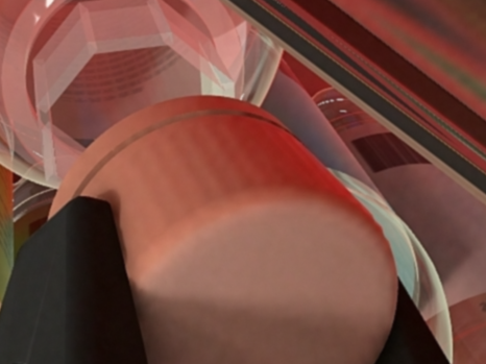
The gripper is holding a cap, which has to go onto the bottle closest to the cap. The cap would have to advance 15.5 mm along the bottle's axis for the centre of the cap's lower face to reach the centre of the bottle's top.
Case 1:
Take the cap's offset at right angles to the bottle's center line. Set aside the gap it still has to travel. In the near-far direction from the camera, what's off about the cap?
It's too far from the camera.

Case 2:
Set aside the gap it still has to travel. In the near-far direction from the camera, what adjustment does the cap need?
Move it nearer the camera.

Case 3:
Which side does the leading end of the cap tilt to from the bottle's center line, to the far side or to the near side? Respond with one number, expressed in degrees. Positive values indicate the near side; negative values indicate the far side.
7.6

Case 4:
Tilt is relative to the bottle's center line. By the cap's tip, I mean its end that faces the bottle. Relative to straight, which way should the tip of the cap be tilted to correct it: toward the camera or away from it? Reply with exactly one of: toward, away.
away

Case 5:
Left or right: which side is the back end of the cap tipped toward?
Right

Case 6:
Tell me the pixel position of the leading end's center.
(182, 227)

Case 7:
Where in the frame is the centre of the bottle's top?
(138, 132)

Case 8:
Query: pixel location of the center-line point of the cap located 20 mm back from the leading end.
(258, 334)

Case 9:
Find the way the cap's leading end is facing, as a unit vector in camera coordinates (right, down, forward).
[-0.28, -0.51, 0.81]

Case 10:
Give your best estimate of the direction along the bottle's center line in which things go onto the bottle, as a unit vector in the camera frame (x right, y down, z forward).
[-0.07, -0.47, 0.88]

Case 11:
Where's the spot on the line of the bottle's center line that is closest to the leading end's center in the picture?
(154, 187)

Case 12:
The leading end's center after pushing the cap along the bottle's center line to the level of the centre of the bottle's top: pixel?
(163, 169)
